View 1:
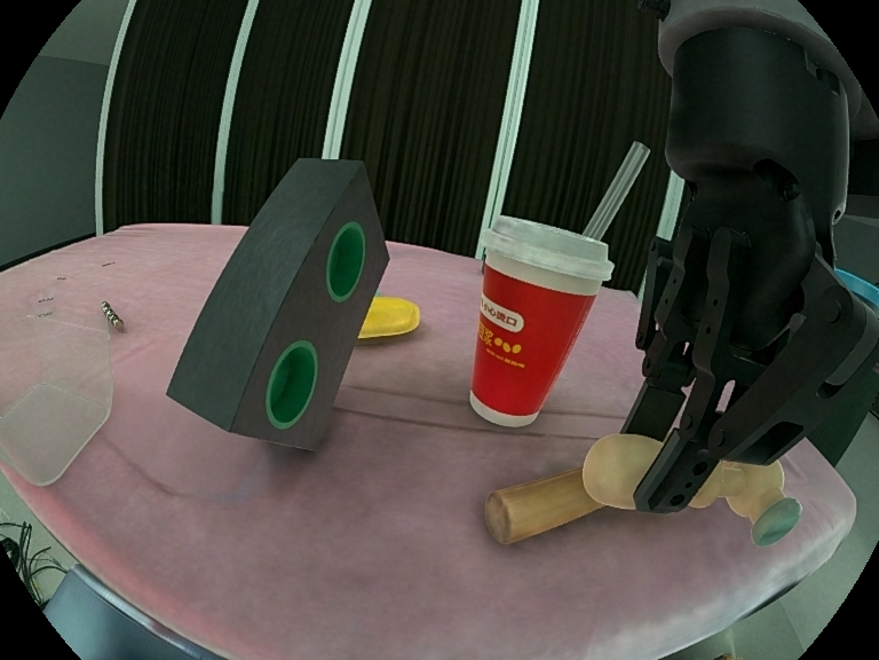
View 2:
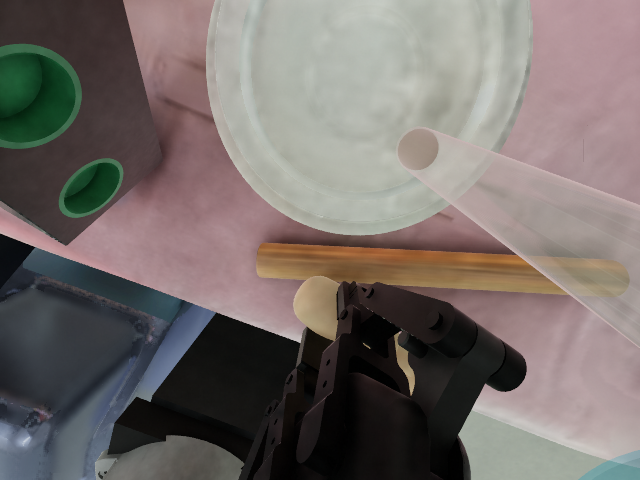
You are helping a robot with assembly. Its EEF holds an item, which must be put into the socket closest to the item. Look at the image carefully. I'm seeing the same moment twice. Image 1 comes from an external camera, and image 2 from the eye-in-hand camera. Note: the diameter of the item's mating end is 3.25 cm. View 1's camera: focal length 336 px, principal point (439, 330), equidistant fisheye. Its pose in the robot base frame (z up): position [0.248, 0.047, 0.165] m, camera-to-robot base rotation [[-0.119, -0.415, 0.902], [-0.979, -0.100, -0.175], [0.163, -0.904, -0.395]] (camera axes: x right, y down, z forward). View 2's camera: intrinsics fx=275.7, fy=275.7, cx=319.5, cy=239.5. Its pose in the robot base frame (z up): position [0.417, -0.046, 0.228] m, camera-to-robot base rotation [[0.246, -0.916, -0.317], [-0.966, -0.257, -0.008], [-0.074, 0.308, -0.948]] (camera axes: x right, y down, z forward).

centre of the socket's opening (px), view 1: (294, 385)
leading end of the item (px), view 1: (588, 464)
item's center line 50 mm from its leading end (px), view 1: (677, 478)
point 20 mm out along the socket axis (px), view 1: (334, 399)
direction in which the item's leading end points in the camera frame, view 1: [-0.96, -0.23, 0.15]
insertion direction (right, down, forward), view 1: [-0.96, -0.24, 0.14]
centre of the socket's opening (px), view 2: (94, 188)
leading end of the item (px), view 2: (299, 289)
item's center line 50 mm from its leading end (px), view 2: (363, 330)
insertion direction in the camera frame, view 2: [-0.82, -0.55, -0.12]
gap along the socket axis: 129 mm
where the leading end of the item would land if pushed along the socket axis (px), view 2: (113, 170)
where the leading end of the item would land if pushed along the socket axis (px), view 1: (308, 389)
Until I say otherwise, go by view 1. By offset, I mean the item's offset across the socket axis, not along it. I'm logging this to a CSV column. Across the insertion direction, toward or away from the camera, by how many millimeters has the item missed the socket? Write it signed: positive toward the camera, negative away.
-14
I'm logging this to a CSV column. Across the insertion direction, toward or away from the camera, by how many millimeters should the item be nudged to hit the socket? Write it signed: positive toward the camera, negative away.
14
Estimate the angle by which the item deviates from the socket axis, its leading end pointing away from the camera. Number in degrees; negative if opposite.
0
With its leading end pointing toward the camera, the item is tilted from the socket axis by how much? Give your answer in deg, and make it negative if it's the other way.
0
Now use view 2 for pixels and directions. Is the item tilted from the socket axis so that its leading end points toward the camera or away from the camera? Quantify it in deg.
0°
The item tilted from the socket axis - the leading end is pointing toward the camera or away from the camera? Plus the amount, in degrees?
0°
